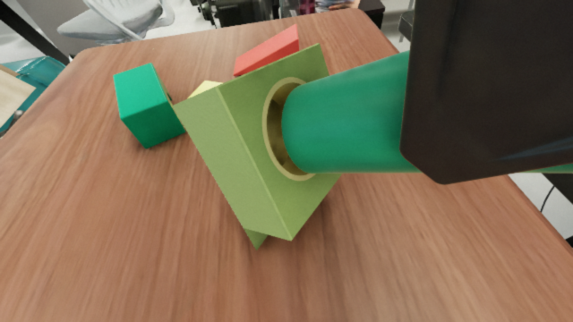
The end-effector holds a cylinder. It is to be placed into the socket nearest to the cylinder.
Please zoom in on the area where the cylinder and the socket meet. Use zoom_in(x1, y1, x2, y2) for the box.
zoom_in(210, 70, 450, 310)
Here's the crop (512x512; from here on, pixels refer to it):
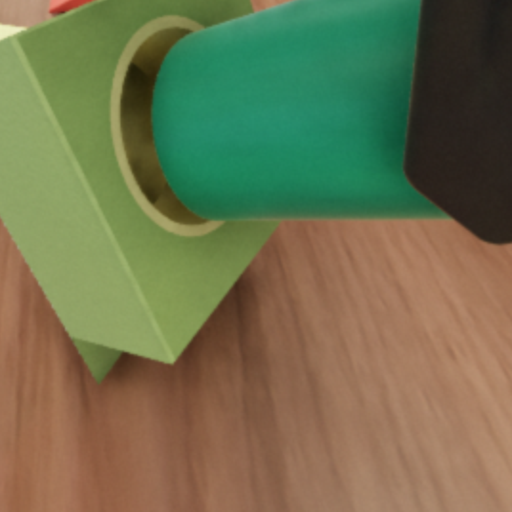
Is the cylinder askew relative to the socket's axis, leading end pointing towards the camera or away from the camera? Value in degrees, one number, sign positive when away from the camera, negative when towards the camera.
-1
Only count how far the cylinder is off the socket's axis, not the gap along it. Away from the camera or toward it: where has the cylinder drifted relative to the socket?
Away from it
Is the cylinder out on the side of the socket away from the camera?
Yes
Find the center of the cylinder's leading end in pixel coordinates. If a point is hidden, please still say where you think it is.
(212,127)
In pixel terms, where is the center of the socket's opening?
(192,127)
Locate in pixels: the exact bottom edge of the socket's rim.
(205,223)
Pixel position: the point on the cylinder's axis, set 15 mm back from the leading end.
(299,116)
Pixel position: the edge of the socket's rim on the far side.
(246,120)
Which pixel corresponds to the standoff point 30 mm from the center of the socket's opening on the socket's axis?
(390,98)
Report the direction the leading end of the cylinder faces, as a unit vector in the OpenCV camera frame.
[-0.74, 0.02, 0.67]
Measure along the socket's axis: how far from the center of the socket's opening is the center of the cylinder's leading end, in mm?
1.6 mm
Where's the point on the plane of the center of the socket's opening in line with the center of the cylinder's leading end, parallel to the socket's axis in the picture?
(204,128)
